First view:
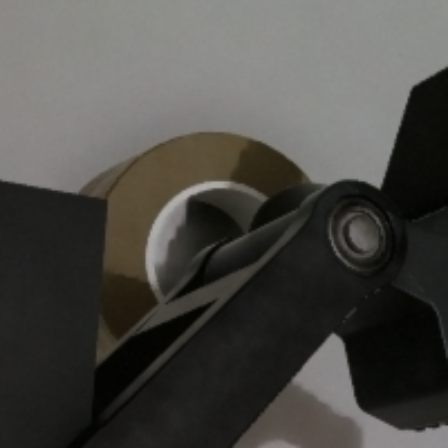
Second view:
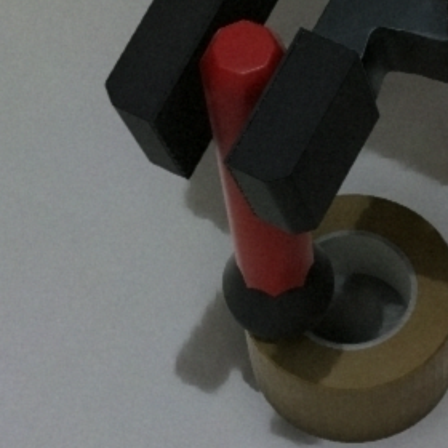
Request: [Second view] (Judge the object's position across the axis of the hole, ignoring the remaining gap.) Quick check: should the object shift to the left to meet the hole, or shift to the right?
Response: It should shift to the right.
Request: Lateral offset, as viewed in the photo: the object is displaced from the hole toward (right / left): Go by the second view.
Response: Left
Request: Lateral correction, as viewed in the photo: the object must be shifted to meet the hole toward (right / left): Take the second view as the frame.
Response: Right
